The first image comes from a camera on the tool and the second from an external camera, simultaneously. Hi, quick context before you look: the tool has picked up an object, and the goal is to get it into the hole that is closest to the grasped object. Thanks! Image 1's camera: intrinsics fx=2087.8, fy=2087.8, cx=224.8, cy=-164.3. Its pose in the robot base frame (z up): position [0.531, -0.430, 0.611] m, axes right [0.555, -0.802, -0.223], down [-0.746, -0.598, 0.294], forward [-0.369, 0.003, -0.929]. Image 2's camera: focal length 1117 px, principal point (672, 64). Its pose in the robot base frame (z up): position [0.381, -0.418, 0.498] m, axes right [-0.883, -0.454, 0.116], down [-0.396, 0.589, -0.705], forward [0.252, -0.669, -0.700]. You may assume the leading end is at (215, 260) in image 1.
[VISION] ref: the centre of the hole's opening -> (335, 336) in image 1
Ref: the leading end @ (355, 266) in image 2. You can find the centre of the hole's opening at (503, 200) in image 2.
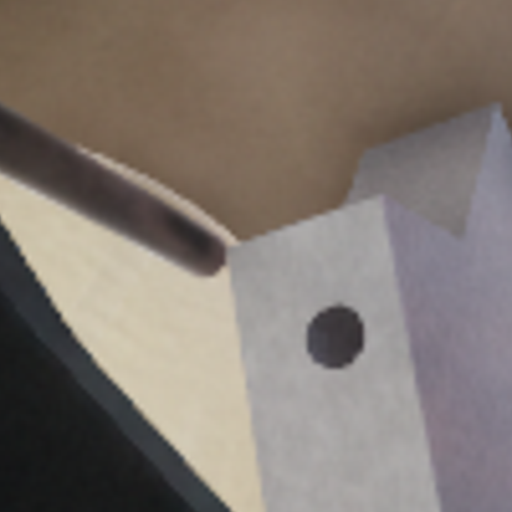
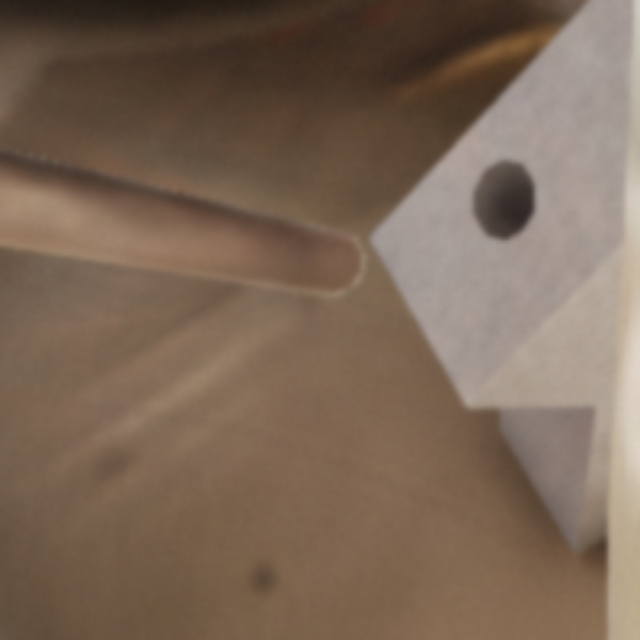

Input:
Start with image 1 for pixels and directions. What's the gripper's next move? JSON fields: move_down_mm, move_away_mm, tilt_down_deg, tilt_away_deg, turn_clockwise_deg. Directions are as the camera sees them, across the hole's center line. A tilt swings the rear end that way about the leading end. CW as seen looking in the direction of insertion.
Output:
{"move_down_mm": 2.0, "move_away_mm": -7.3, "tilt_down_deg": 1, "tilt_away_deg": 1, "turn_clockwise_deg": 0}
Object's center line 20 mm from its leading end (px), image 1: (116, 208)
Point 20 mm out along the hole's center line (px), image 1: (243, 295)
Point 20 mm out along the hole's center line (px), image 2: (343, 159)
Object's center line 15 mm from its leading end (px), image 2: (188, 239)
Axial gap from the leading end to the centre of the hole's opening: 16.1 mm
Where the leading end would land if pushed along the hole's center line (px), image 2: (484, 284)
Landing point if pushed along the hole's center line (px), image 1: (289, 294)

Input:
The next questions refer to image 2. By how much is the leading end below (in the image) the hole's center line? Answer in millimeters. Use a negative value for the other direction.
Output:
7.6

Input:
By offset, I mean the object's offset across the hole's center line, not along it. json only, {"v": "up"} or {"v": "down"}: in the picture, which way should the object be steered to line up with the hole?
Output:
{"v": "up"}
